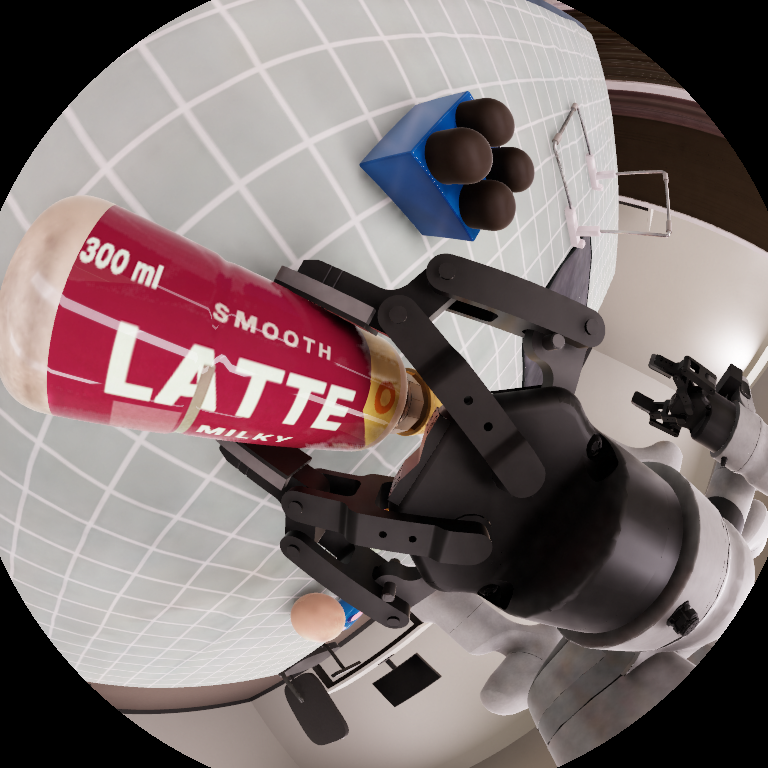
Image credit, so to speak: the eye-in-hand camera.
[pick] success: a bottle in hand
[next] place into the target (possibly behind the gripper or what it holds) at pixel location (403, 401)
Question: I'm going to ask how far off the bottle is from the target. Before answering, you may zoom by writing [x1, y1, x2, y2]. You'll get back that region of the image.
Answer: [200, 230, 520, 550]
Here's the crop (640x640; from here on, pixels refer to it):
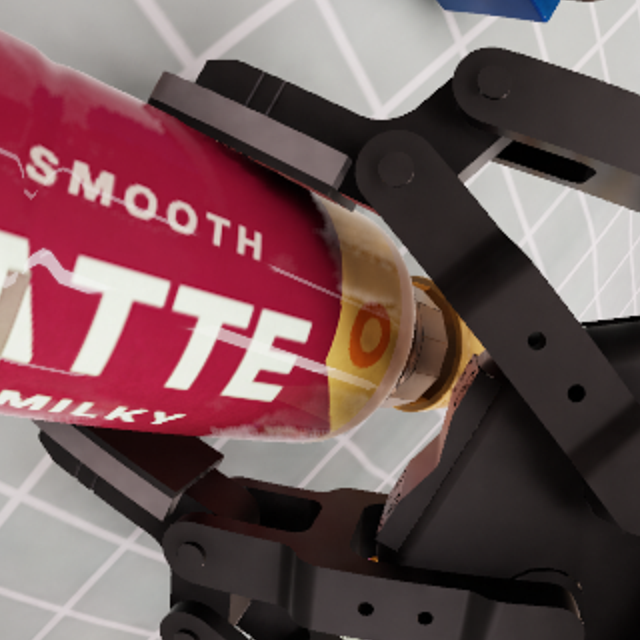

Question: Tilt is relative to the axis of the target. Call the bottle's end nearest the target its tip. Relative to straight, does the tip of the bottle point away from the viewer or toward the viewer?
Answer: away

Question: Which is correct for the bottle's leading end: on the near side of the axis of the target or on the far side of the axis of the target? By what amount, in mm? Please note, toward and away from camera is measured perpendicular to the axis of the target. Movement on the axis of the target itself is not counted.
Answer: 3.1 mm to the near side

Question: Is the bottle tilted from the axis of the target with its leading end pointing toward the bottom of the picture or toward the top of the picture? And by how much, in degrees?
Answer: 8 degrees down

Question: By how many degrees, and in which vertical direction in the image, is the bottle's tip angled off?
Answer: 8° down

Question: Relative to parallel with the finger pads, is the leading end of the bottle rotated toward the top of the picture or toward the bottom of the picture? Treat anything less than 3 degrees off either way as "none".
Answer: none
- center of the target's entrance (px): (407, 343)
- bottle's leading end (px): (391, 345)
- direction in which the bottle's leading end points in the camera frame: [0.56, 0.20, 0.80]
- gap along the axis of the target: 10.0 mm
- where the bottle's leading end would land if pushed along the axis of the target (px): (415, 345)
